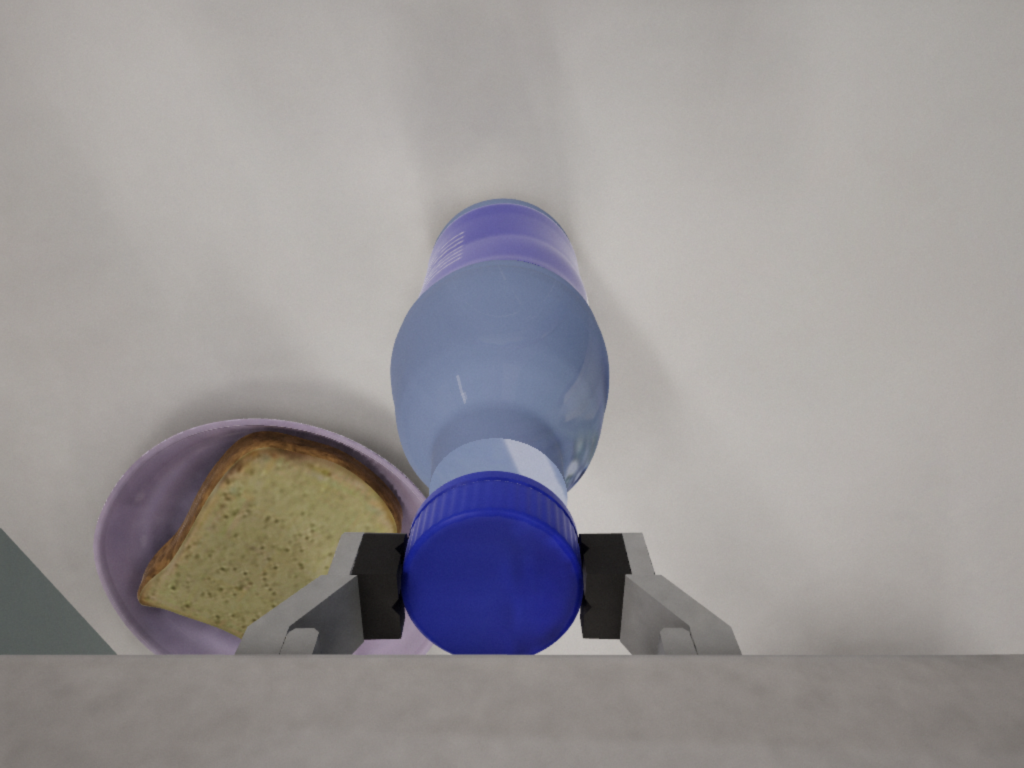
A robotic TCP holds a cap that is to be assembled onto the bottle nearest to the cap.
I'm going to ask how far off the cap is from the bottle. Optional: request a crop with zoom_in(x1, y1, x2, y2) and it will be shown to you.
zoom_in(350, 360, 630, 640)
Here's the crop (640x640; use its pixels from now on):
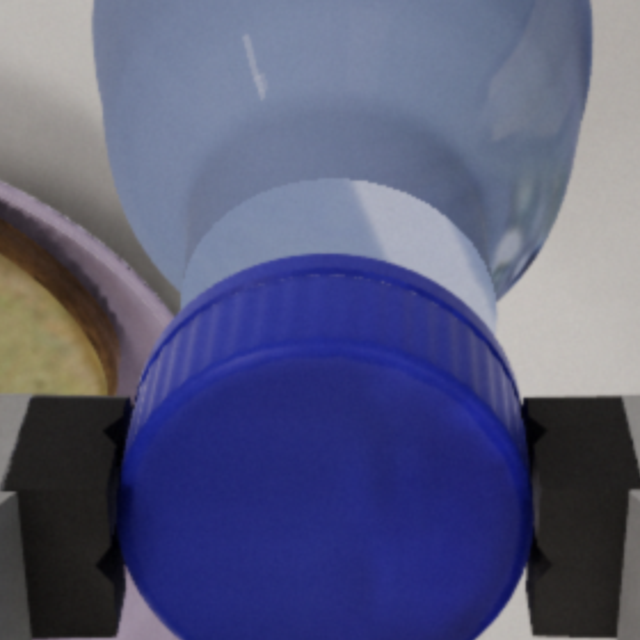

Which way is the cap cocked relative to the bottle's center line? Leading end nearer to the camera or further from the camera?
further

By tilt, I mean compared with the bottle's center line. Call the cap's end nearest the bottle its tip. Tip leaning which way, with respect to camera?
Away from the camera.

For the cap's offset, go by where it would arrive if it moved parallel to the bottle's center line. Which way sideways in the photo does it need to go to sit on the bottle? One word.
right

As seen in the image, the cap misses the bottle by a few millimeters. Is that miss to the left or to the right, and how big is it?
To the left, 1.1 mm

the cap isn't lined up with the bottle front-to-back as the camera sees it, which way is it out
back, away from the camera

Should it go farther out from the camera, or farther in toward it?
Farther in toward the camera, 6.6 mm.
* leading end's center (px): (328, 426)
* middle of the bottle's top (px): (340, 316)
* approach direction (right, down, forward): [-0.01, -0.42, 0.91]
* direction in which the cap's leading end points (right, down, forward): [0.00, -0.32, 0.95]
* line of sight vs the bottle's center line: 34°
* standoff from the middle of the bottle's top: 10.7 mm
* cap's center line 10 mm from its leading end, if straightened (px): (327, 489)
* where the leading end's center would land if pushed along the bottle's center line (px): (329, 365)
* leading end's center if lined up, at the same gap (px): (340, 374)
